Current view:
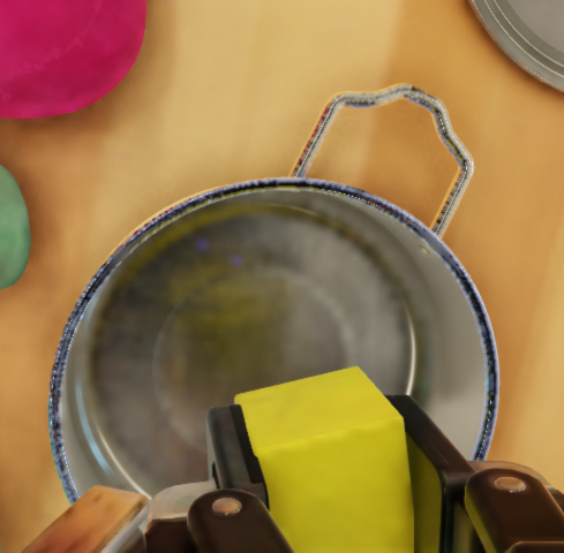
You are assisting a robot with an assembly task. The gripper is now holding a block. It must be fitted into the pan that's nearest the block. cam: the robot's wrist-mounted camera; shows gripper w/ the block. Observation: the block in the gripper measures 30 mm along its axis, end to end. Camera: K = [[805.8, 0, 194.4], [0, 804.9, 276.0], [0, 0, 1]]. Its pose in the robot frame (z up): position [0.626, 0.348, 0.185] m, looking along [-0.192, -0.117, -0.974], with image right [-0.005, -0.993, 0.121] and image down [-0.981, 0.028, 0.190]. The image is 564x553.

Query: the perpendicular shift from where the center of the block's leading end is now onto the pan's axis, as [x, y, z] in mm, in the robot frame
[6.2, 4.4, 0.0]
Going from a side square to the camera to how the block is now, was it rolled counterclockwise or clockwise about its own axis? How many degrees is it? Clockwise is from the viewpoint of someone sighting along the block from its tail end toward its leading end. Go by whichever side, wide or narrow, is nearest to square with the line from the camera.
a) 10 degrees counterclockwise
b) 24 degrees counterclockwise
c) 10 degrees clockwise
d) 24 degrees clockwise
d
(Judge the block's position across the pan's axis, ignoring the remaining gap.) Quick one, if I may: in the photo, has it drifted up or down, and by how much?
Down, 6.2 mm
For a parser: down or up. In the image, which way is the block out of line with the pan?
down
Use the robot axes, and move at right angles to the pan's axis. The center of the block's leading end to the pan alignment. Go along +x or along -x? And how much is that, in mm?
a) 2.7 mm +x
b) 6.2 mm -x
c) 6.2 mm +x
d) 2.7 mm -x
c
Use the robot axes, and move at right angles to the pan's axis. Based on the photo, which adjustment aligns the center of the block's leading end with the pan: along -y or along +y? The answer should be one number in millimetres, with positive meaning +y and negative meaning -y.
4.4
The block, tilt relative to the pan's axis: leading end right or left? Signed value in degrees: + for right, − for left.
-1
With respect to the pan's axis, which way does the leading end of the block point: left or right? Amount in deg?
1 degree left
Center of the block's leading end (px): (305, 441)
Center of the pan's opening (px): (281, 408)
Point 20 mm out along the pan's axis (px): (305, 445)
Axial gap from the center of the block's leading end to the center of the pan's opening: 4.0 mm
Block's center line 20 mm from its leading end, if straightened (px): (332, 483)
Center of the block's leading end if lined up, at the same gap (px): (285, 415)
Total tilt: 1 degree
